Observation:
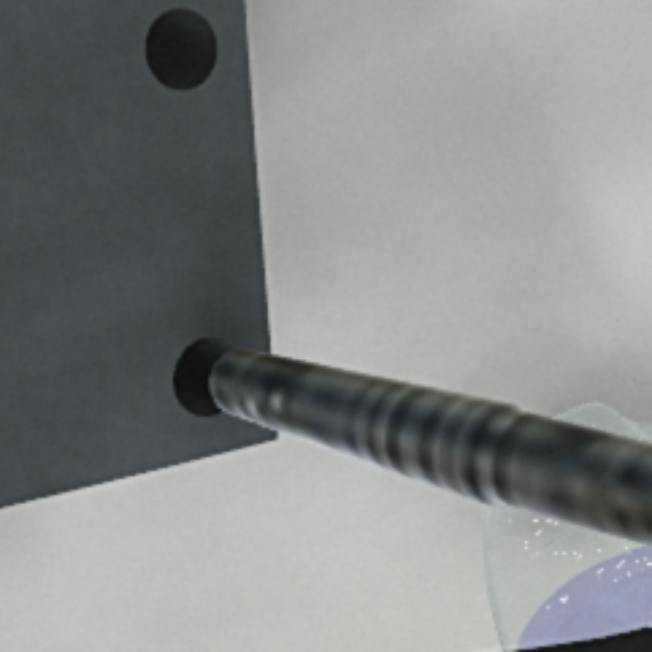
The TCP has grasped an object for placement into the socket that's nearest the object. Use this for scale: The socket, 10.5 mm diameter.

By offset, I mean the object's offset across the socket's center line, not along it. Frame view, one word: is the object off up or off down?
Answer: up
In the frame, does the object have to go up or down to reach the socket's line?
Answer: It has to go down in the frame.
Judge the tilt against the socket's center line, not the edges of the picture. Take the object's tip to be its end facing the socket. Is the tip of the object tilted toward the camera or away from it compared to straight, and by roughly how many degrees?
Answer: Toward the camera, 5°
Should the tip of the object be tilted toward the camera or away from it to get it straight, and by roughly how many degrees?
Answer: Away from the camera, 5°
